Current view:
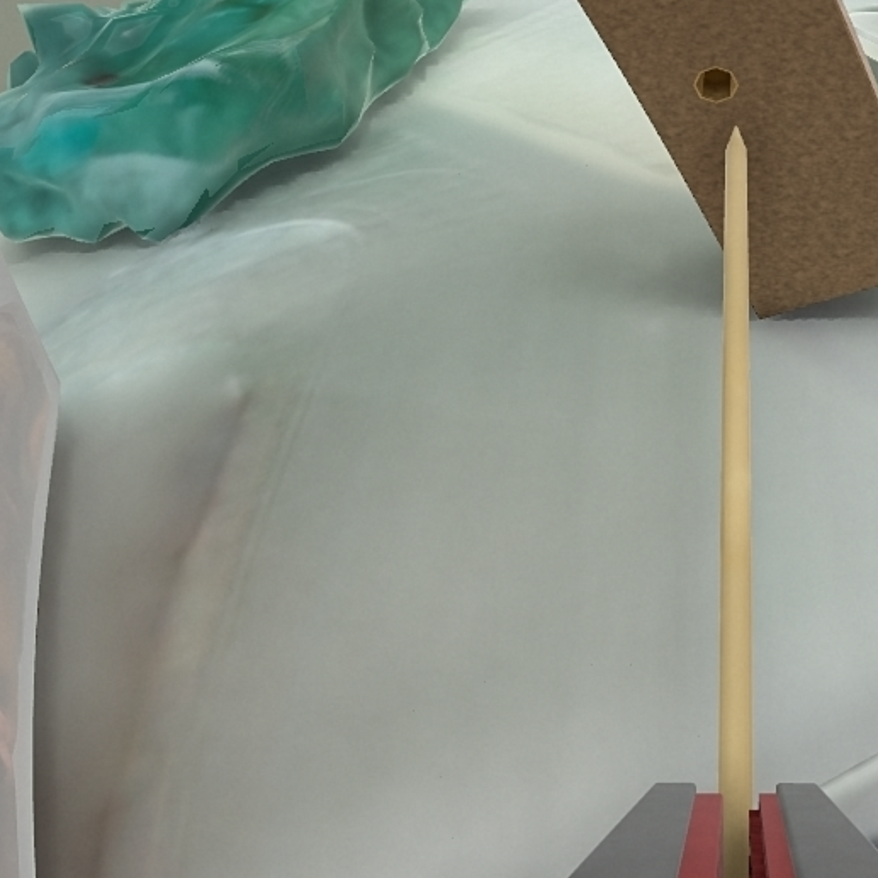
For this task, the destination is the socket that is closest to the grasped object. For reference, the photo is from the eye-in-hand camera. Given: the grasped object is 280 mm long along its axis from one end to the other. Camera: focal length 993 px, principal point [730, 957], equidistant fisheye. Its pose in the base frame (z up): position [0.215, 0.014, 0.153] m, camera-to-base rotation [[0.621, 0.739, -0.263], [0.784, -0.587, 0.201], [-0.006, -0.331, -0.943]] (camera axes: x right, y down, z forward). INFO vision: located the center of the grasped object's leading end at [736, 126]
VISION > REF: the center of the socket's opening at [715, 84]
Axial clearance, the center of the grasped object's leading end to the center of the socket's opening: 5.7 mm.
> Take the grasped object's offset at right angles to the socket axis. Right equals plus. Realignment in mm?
-4.8 mm
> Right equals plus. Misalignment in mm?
4.8 mm
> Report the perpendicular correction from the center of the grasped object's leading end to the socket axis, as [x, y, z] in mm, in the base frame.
[-2.8, -3.4, 9.0]
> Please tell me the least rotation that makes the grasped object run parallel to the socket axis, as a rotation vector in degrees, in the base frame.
[-3, -3, 0]
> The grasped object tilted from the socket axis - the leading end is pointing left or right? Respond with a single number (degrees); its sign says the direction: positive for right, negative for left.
-1
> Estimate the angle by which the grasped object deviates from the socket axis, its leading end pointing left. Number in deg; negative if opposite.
1
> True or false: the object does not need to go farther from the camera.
True
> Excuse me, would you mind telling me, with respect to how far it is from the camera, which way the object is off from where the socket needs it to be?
Too far from the camera
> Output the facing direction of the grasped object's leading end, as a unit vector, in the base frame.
[-0.78, 0.62, 0.07]
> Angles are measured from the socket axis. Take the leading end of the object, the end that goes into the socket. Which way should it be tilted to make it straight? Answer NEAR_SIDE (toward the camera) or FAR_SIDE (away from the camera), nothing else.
FAR_SIDE
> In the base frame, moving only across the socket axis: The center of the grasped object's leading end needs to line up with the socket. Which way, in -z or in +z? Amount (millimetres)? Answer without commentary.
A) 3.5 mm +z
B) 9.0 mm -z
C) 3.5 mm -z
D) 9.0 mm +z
D
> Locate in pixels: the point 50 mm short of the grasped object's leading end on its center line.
[736, 238]
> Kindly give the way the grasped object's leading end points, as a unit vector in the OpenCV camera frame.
[0.00, -0.97, 0.26]
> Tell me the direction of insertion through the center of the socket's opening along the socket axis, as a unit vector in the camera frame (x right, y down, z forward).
[0.01, -0.94, 0.33]
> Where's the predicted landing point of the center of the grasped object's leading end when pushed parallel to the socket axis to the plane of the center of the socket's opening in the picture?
[736, 118]
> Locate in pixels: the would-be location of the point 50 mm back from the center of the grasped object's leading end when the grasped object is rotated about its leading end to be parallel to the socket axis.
[733, 223]
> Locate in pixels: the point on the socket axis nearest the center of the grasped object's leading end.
[715, 92]
